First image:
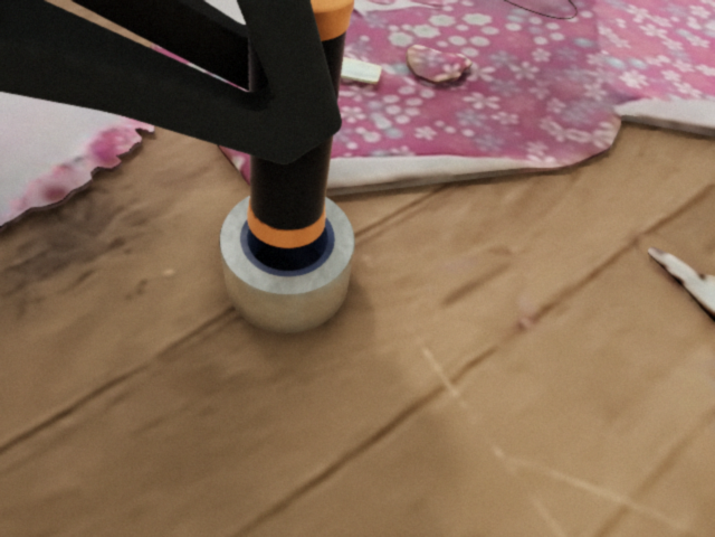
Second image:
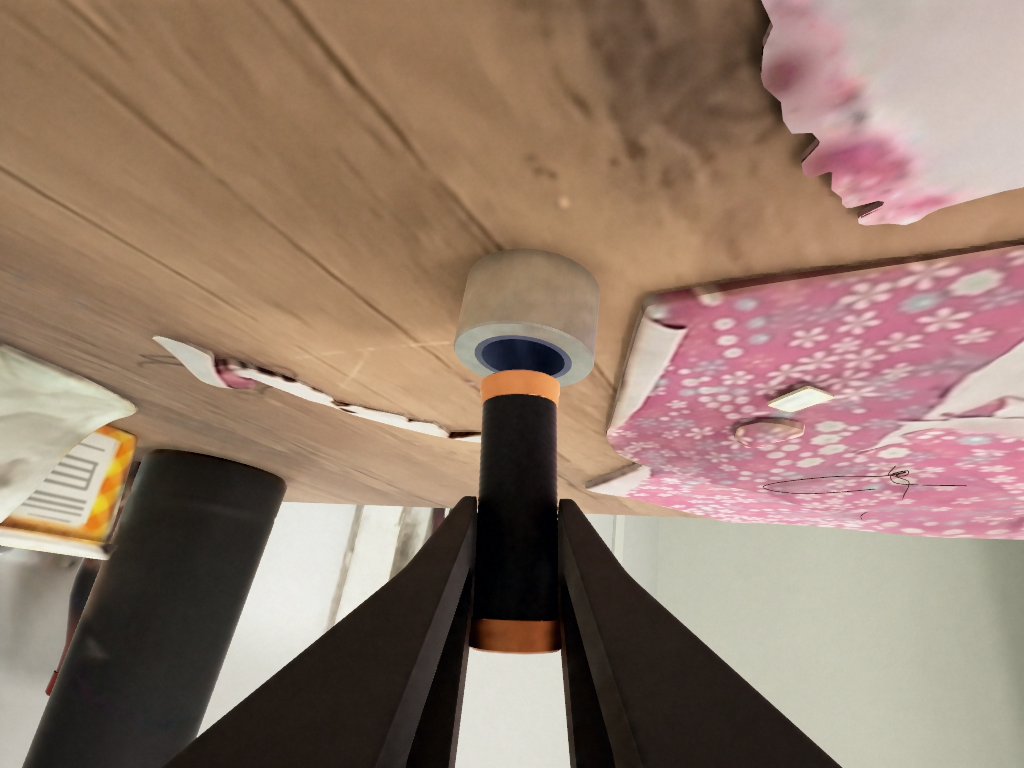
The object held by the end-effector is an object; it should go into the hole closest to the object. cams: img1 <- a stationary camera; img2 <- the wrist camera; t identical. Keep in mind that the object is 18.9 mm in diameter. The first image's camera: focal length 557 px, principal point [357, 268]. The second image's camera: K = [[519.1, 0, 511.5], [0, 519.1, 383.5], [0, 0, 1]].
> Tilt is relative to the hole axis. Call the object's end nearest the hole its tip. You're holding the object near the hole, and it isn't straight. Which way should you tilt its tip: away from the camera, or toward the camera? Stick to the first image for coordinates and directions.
away
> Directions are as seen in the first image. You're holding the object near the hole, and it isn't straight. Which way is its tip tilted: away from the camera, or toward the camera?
toward
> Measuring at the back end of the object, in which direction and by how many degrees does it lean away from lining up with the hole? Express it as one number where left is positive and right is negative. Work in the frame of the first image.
-3°
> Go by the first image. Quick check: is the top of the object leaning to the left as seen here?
No.
